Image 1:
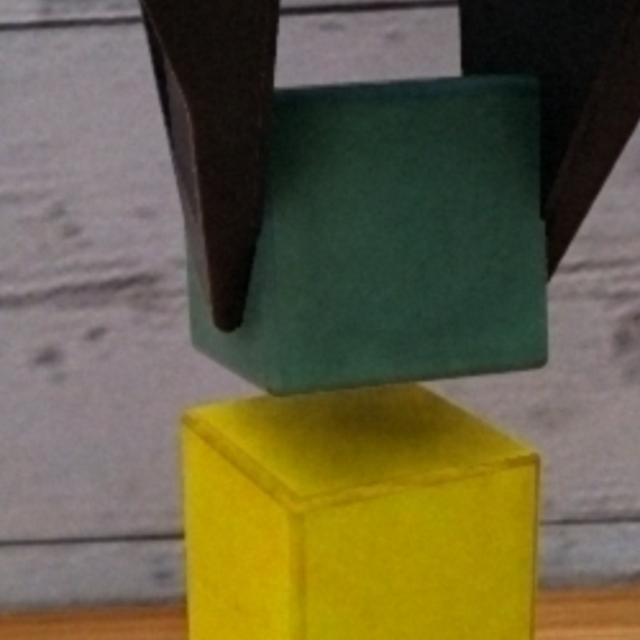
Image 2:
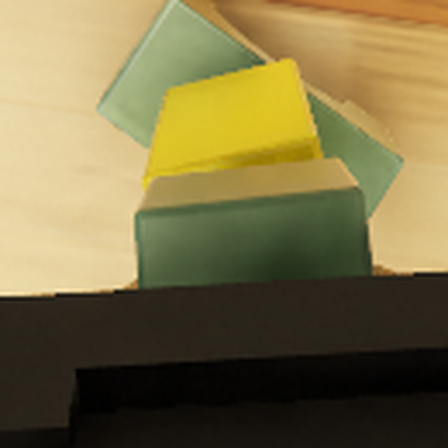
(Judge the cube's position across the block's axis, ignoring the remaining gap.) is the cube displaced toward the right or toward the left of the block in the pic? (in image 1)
toward the right
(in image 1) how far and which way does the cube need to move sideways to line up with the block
0.8 mm left
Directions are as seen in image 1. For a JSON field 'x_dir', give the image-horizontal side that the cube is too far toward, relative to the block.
right
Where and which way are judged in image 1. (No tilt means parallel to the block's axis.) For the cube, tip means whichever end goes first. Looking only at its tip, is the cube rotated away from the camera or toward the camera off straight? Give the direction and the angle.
Toward the camera, 9°
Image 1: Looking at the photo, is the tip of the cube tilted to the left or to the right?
To the right.
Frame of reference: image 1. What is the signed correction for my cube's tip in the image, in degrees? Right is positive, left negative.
-2°
